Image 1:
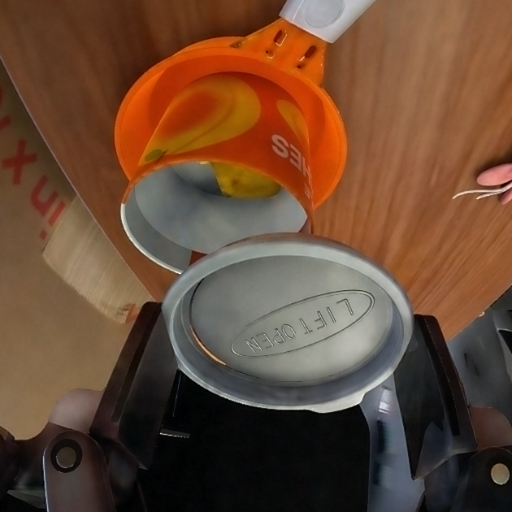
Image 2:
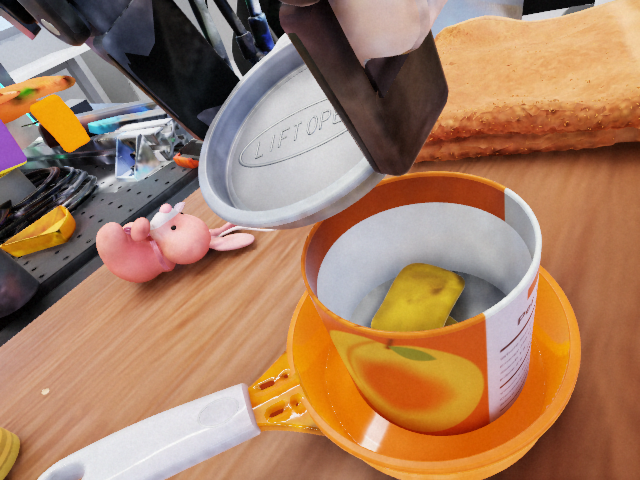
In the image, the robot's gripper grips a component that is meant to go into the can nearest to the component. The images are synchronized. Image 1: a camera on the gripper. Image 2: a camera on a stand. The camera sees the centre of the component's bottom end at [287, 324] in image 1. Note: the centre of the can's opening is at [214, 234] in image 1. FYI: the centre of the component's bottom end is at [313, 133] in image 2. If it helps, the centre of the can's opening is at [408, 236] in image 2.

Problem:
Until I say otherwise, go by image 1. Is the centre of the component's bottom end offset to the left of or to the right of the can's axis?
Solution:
right
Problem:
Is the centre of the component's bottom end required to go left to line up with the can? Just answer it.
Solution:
yes
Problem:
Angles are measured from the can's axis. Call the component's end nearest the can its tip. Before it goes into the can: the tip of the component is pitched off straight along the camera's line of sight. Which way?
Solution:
Away from the lens
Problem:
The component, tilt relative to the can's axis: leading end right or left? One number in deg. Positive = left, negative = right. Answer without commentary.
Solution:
-3
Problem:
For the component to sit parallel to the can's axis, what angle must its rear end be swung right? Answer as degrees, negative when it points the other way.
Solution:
3
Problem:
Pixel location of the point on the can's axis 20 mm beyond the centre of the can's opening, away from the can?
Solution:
[205, 288]
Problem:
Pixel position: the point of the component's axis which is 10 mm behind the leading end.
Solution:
[287, 353]
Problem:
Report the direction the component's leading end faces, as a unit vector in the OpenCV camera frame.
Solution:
[0.05, -0.63, 0.78]
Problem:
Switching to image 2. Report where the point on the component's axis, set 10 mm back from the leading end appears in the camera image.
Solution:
[293, 106]
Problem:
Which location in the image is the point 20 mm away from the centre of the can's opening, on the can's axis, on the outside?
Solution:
[396, 177]
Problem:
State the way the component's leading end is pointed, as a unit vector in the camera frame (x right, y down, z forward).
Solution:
[0.48, 0.44, 0.75]
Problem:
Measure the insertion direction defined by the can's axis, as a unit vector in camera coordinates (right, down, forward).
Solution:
[0.30, 0.73, 0.62]
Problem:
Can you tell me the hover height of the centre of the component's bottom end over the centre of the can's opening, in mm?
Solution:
30.1
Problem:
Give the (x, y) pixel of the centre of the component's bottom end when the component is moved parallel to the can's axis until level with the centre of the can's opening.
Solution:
[342, 217]
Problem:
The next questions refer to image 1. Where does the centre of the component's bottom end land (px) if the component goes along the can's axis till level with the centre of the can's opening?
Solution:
[289, 236]
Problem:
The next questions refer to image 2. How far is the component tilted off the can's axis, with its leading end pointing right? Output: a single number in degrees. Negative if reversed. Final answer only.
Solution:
13
